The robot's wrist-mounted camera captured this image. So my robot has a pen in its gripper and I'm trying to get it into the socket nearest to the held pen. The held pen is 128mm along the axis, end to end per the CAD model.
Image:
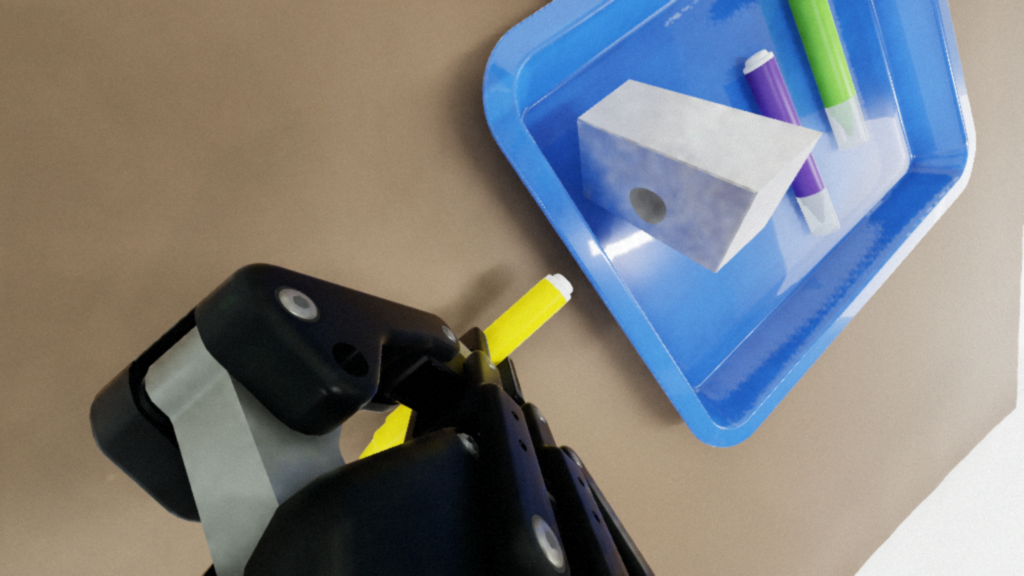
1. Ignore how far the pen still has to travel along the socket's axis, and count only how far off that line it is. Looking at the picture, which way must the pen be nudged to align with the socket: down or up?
Up
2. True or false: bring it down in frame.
False
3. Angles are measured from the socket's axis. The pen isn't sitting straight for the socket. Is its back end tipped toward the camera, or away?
Away
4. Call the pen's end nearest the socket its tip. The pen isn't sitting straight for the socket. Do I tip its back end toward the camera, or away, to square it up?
Toward
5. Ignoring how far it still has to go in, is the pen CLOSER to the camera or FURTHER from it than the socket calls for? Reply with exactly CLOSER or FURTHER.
FURTHER
